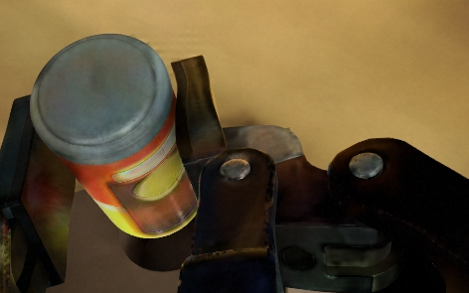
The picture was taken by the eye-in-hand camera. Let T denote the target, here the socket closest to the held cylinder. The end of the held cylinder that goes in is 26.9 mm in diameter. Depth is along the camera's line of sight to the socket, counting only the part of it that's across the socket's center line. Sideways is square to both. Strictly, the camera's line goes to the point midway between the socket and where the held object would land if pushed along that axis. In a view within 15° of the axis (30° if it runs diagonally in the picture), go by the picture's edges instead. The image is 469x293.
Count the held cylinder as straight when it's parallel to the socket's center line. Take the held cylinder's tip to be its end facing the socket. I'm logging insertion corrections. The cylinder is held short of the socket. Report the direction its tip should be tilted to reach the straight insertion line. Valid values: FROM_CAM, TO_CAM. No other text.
TO_CAM
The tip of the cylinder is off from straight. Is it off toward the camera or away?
away
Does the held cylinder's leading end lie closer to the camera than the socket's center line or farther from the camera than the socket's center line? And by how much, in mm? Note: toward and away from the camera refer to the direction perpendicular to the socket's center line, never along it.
0.4 mm farther
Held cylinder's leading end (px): [154, 189]
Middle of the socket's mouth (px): [168, 225]
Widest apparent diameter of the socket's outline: 103 px
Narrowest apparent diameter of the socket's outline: 85 px
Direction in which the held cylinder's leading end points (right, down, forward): [0.17, 0.36, 0.91]
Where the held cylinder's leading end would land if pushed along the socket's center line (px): [169, 224]
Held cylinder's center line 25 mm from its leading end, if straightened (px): [128, 128]
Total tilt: 12 degrees
